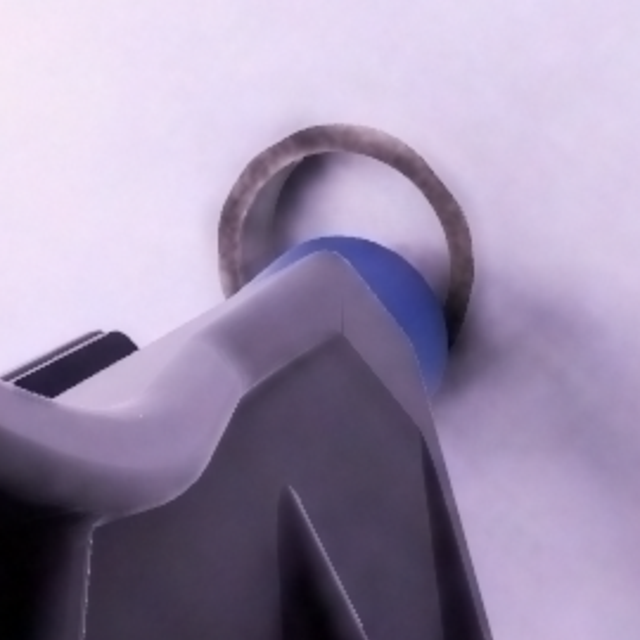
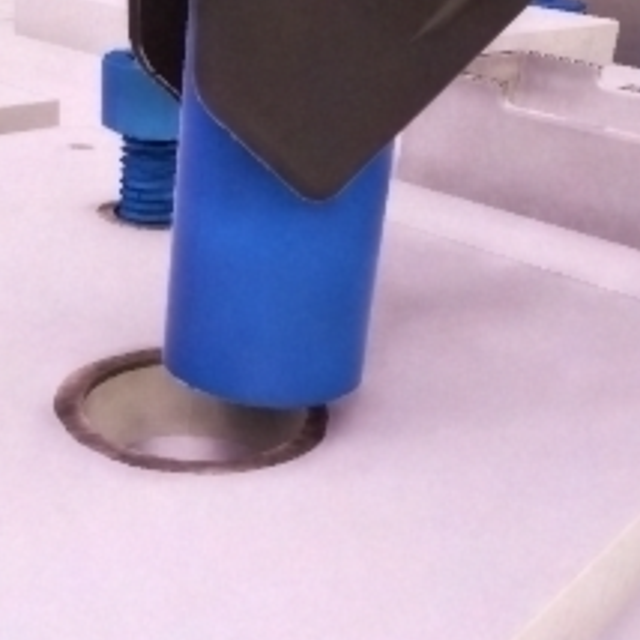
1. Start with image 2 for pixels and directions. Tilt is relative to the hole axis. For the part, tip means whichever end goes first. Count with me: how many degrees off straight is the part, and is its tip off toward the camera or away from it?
3.3 degrees, toward the camera.

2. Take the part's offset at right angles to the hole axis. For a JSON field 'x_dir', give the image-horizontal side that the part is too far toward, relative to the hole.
right

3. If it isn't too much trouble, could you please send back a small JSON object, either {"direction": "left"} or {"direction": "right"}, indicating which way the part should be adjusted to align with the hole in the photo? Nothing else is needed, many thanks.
{"direction": "left"}

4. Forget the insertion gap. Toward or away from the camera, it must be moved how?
Toward the camera
